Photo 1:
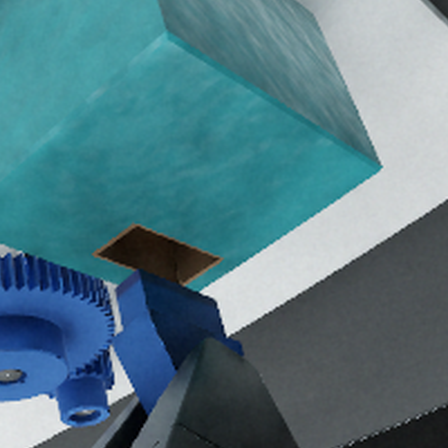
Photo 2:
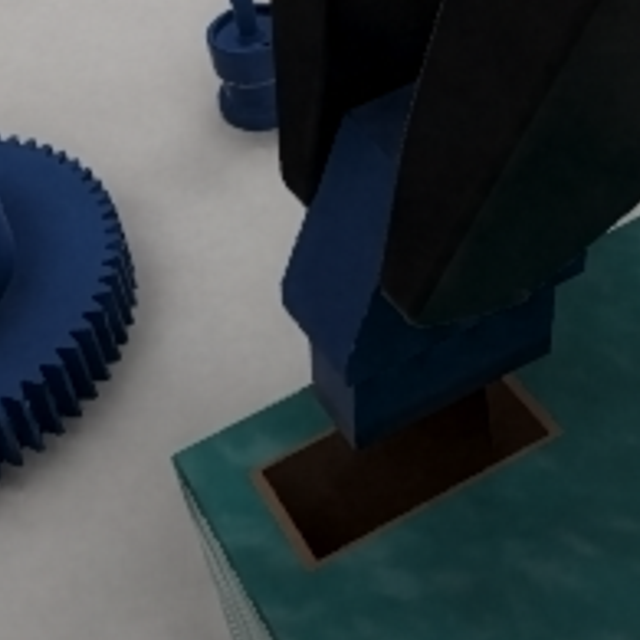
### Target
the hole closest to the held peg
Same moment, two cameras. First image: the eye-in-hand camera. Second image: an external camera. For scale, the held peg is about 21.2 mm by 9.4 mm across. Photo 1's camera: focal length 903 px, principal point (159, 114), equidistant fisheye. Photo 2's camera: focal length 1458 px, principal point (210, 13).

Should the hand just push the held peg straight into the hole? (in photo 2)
No. Swing the held peg's tail end 7 deg to the left, pivoting on its leading end. Twist it 3 deg clockwise, as seen from its tail end. Shift the held peg 3 mm to the left and 1 mm away from the viewer. Then guide it straight in.
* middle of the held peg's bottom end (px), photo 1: (166, 294)
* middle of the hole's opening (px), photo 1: (159, 257)
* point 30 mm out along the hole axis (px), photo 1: (196, 407)
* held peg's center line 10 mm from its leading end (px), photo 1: (177, 341)
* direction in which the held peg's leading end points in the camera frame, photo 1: [-0.18, -0.66, 0.73]
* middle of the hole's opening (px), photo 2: (403, 452)
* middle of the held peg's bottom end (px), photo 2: (432, 372)
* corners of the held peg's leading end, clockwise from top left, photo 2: (312, 393), (502, 300), (551, 352), (355, 452)
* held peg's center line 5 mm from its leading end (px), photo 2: (433, 330)
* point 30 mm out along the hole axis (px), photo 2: (351, 188)
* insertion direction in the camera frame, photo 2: [0.20, 0.80, 0.56]
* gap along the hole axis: 10 mm
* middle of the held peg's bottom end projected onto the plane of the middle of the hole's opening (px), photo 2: (445, 450)
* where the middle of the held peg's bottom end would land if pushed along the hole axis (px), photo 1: (155, 248)
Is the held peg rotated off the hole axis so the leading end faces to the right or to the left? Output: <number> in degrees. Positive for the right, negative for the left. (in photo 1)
0
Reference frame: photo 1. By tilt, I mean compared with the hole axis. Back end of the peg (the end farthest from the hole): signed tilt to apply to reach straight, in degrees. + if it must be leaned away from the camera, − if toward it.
7°
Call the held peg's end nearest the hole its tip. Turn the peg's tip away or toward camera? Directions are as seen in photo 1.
toward
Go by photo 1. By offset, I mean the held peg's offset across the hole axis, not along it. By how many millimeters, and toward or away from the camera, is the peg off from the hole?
3 mm toward the camera.
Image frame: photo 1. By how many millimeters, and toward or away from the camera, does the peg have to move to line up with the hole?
3 mm away from the camera.
